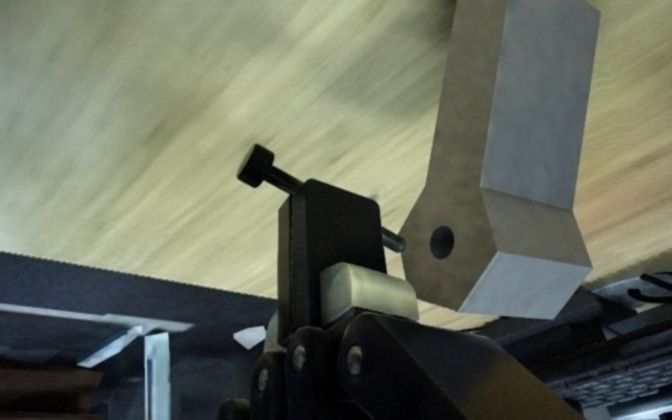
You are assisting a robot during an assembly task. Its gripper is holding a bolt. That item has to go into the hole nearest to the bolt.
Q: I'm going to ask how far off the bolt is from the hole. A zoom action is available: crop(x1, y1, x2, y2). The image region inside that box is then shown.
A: crop(370, 190, 490, 310)
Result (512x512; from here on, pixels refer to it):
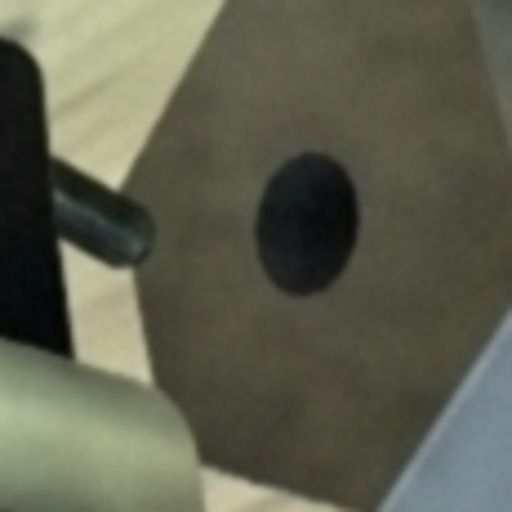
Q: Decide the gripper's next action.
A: Swing the bolt's back end 17.9° down in the image and 12.2° closer to the camera, pivoting on its leading end. Shift the bolt 2.9 mm up in the image and 2.2 mm closer to the camera. Then guide it straight in.
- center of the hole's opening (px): (305, 224)
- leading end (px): (141, 244)
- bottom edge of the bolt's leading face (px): (126, 275)
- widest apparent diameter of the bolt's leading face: 69 px
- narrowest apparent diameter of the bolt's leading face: 31 px
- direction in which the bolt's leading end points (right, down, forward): [0.83, 0.46, 0.32]
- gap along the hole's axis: 11.4 mm
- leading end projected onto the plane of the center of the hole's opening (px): (275, 265)
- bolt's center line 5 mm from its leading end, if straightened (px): (78, 234)
